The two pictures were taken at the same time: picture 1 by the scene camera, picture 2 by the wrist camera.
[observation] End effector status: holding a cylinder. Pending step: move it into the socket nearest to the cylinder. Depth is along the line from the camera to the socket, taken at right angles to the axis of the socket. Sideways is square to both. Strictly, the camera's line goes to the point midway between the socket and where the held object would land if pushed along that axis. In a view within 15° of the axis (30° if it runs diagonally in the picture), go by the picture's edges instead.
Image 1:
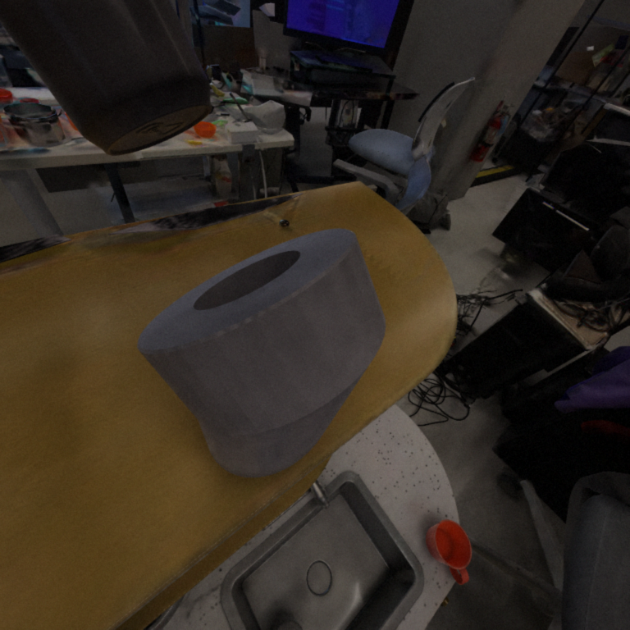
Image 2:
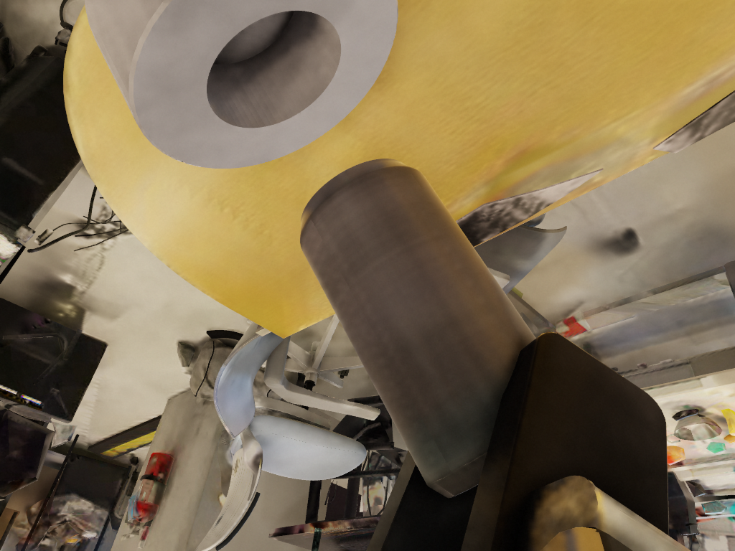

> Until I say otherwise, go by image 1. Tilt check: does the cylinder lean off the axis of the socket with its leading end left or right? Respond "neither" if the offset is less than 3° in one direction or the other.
neither
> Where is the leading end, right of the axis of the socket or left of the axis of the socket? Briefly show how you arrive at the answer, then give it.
Leading end at (161, 131), socket at (247, 277)
Gap along the axis ≈ 36.3 mm
Pushed straight in, it lands at (245, 280)
Its miss has a component of 2.5 px left
Scale that way ≈ 3.73 px/mm
Offset = 2.5 / 3.73 = 0.7 mm
=> left
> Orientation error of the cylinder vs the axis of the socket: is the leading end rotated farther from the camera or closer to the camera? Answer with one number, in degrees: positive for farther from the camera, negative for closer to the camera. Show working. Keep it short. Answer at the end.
If it were straight, the cylinder would be seen about 105° from end-on
It's seen about 99° from end-on
Its rear end leans 105 - 99 = 6° closer to the camera, so its leading end points farther from the camera
=> 6
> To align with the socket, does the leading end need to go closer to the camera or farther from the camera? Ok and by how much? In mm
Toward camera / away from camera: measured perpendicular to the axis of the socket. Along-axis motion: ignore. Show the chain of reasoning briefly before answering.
Image 1: leading end at (161, 131), socket at (247, 277)
Image 2: leading end at (355, 202), socket at (276, 75)
Let g be the gap along the axis, d the offset away from image 1's camera, and s the offset to the right in image 1
s ≈ -0.7 mm
In image 1 it looks 35.2 mm out along the axis: 0.98 g + 0.2 d = 35.2
In image 2 it looks 27.0 mm out along the axis: 0.78 g + 0.6 d + 0.17 s = 27.0
Solving: g = 36.3 mm, d = -2.0 mm
=> 2.0 mm farther
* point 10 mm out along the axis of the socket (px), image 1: (228, 243)
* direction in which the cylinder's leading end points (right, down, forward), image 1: [0.38, 0.78, 0.50]
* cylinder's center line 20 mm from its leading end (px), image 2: (406, 285)
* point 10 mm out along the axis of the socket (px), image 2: (297, 109)
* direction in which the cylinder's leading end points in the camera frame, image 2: [-0.47, -0.81, 0.37]
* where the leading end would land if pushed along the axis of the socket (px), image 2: (273, 69)
